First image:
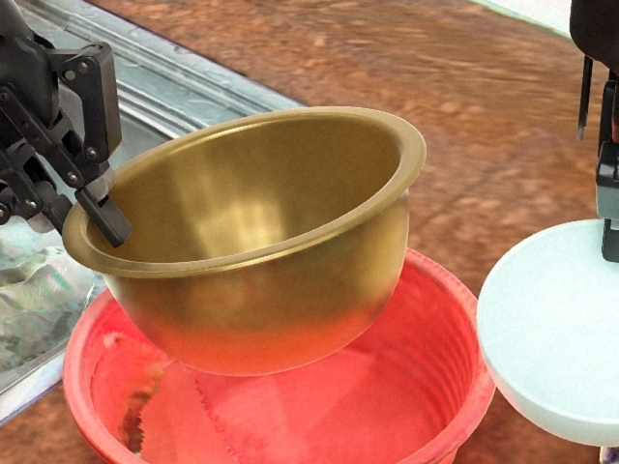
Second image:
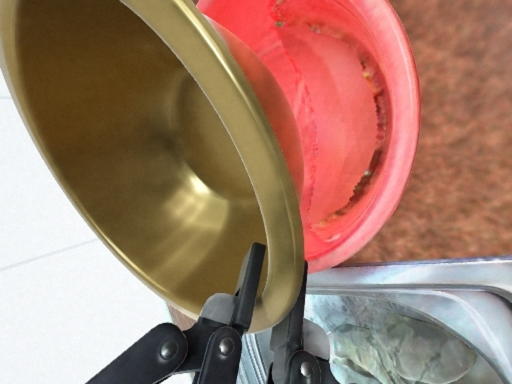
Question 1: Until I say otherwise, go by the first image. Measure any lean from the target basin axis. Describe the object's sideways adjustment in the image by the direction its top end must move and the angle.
Right, 11°
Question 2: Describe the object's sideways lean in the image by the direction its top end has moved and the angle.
Left, 11°
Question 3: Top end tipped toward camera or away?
away
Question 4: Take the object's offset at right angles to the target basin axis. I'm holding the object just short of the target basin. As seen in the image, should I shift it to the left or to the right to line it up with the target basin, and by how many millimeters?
To the left, 1.5 mm
